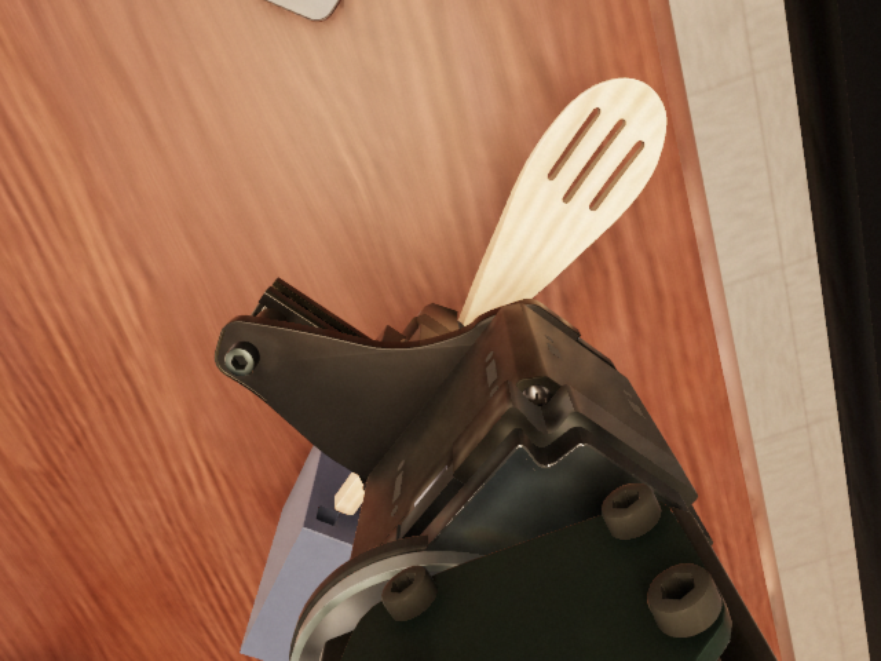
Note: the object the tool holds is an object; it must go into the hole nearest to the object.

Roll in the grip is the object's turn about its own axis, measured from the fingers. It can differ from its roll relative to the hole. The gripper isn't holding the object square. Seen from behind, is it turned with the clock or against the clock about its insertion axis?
It's turned against the clock.
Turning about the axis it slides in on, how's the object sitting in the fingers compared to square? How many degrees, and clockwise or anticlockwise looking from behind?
11 degrees anticlockwise
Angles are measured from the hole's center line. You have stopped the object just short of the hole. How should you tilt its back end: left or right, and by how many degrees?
Left, 7°
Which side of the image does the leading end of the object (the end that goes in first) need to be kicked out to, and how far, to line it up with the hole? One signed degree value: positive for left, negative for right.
-7°
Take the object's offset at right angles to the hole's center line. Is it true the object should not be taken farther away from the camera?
Yes
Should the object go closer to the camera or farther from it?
Closer
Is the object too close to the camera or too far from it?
Too far
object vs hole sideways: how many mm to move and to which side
2.7 mm, left
